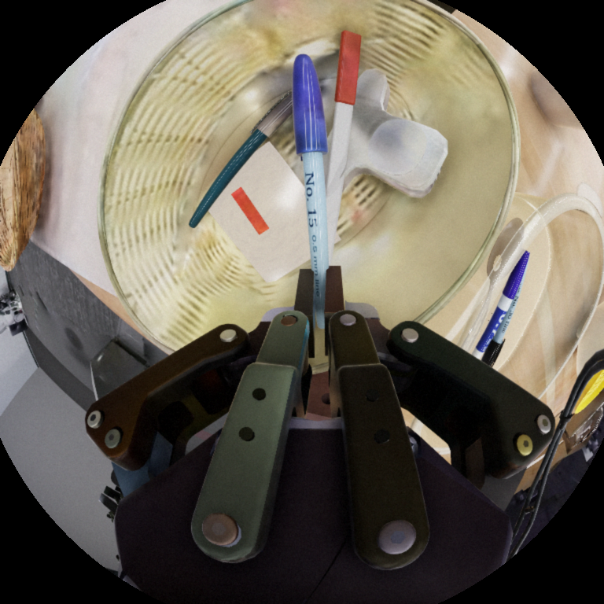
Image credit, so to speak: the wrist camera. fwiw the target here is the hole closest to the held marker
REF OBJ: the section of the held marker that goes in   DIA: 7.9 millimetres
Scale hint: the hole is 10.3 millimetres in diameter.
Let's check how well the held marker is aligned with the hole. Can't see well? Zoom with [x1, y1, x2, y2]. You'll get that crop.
[210, 260, 400, 450]
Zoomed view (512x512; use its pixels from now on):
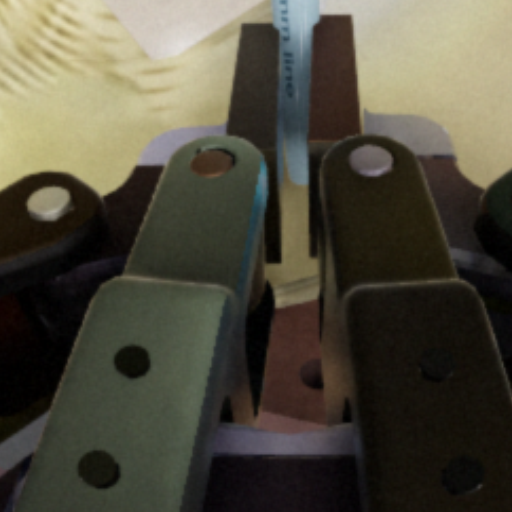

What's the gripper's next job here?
Swing the held marker's rear end 5 degrees to the right and 3 degrees nearer to the camera, pivoting on its leading end. Shift the held marker 8 mm to the right and 3 mm further from the camera. Then guide it straight in.

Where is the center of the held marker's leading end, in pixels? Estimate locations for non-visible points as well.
[303, 179]

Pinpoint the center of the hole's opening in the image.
[318, 374]

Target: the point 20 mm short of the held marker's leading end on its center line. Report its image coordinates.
[299, 85]

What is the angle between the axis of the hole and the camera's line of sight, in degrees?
36

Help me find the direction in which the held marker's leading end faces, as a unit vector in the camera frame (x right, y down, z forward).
[0.07, 0.90, 0.44]

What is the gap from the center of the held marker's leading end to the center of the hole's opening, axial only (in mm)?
66

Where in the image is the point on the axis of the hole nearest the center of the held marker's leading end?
[343, 175]

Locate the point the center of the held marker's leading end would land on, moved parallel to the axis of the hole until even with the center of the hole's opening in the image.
[288, 379]
